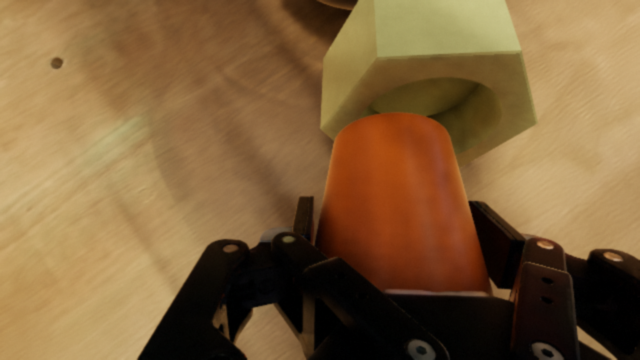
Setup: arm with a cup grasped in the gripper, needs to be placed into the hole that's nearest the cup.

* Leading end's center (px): [389, 139]
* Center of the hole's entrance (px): [425, 127]
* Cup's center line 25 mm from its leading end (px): [391, 185]
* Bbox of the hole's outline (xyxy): [357, 77, 501, 161]
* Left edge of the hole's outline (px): [358, 136]
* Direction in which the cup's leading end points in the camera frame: [0.05, -0.93, 0.37]
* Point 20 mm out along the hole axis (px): [430, 161]
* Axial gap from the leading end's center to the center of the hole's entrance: 5.6 mm
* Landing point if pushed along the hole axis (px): [389, 130]
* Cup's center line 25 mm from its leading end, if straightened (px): [393, 183]
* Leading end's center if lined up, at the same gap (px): [427, 136]
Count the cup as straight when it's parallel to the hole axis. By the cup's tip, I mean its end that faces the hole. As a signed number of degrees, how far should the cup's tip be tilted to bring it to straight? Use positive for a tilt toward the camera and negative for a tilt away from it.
-5°
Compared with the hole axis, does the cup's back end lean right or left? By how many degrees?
2° left
